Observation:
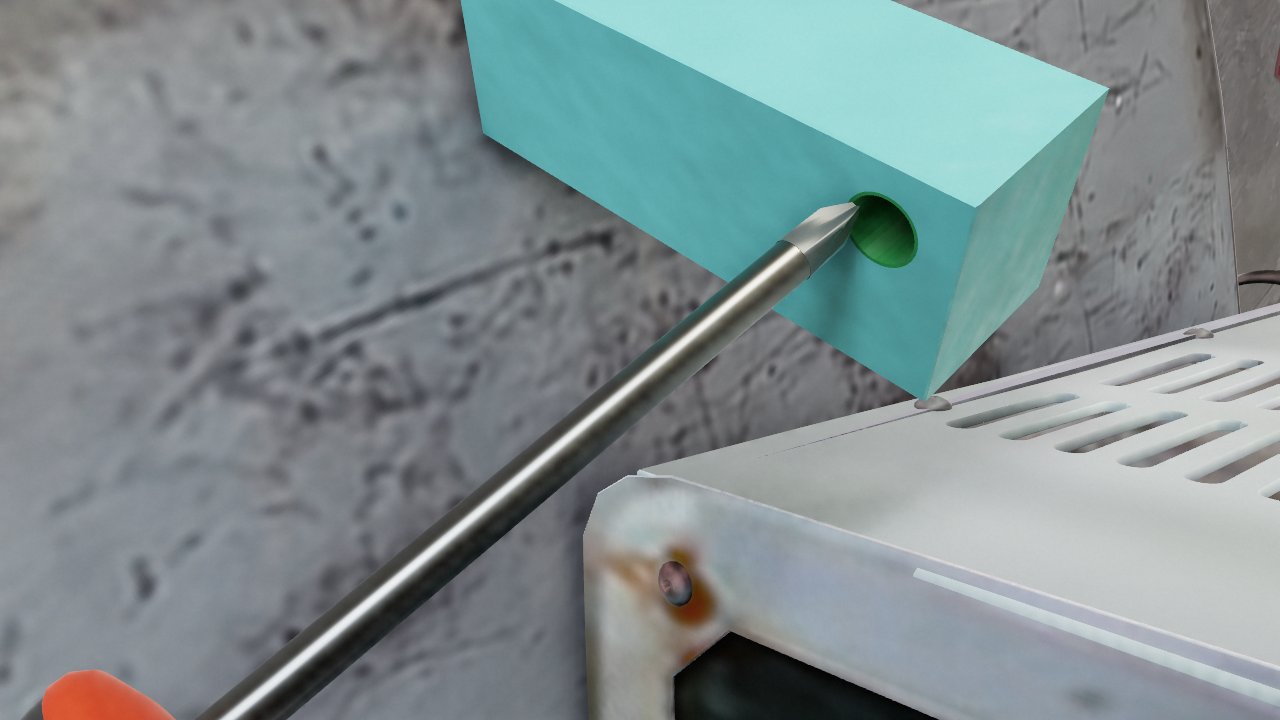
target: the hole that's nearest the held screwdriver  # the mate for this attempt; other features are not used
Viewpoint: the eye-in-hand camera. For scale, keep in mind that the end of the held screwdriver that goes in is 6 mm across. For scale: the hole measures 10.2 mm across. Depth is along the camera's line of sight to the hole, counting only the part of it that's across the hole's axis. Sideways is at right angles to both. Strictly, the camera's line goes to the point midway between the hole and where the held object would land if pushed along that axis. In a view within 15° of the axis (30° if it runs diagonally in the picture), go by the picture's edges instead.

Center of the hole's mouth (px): (880, 230)
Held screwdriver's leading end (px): (855, 207)
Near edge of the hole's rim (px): (902, 212)
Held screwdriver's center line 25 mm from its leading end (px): (719, 321)
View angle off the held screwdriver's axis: 55 degrees
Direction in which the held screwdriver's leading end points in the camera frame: [0.73, -0.59, 0.35]

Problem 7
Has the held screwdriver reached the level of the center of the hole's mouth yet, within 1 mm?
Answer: Yes
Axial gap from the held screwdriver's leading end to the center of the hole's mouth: 0.0006 m
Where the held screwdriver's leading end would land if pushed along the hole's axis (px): (858, 205)

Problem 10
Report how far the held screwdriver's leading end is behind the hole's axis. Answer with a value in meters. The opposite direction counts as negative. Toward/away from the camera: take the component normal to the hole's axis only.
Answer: 0.0001

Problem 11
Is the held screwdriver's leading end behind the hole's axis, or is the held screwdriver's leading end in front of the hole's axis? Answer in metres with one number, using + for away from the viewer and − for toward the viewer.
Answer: 0.0001

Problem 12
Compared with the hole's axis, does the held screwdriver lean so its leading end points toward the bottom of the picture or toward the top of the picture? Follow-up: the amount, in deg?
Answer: 0 degrees

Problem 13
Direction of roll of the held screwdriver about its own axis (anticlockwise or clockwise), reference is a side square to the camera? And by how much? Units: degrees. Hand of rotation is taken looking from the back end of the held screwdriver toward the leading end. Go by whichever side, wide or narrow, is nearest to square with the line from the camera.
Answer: 31 degrees anticlockwise

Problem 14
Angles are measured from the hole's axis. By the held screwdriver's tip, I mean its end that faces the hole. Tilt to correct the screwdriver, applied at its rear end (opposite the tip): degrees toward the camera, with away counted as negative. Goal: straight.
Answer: 8°

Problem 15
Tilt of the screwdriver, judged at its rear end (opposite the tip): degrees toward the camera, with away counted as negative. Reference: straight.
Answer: -8°
